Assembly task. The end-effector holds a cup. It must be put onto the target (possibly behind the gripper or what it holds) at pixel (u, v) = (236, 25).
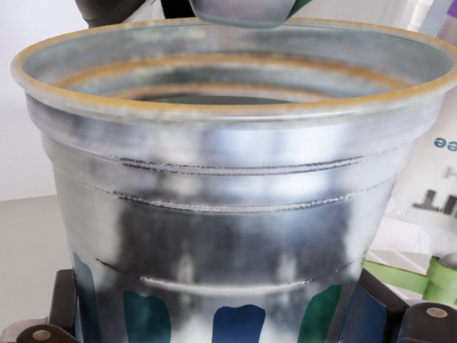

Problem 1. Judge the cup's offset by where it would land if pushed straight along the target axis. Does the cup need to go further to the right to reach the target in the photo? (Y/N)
Y

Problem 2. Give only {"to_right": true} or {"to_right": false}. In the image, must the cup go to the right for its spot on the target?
{"to_right": true}

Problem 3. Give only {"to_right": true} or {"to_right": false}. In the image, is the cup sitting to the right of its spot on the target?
{"to_right": false}

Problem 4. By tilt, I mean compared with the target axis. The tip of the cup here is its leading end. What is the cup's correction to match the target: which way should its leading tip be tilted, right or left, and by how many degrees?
Right, 6 degrees

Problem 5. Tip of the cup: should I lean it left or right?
Right.

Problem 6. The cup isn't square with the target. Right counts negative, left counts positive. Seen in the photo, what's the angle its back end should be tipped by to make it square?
6°

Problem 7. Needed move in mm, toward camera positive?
6 mm
